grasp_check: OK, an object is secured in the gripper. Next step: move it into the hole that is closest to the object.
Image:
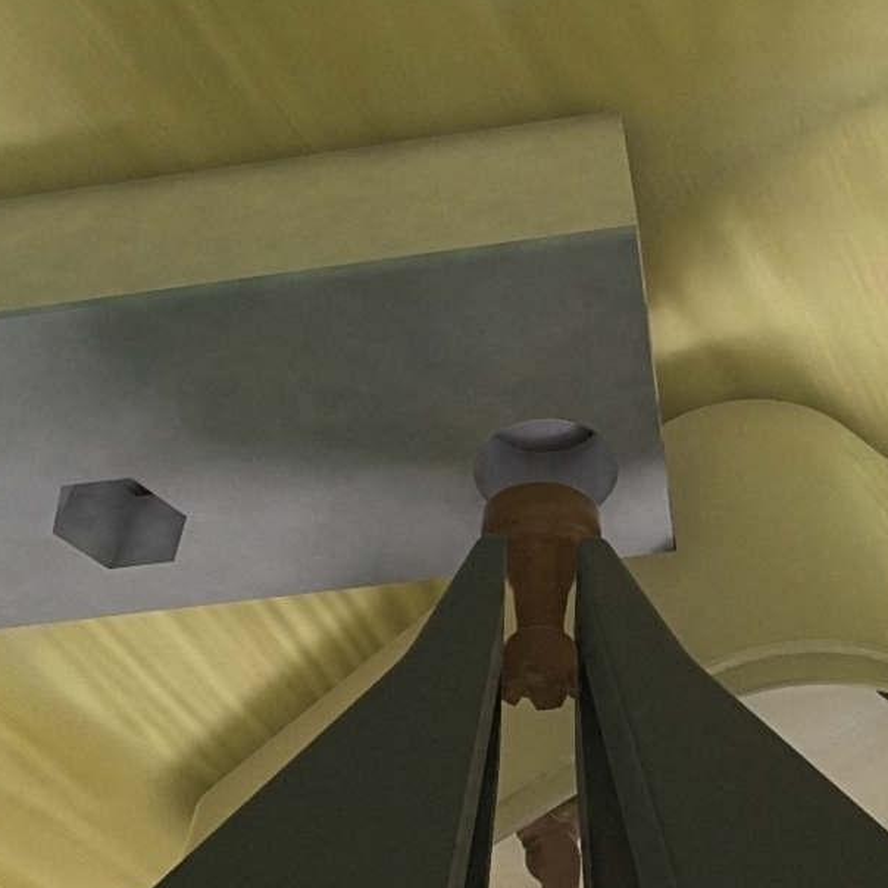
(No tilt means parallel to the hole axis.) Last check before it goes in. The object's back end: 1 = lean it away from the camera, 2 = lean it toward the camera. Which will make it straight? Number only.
2
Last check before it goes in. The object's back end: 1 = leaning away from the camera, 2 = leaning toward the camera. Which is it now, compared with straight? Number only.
1
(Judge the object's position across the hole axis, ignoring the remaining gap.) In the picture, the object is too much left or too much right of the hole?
Too much left
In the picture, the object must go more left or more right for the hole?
More right
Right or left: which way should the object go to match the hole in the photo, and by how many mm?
Right, 0.8 mm
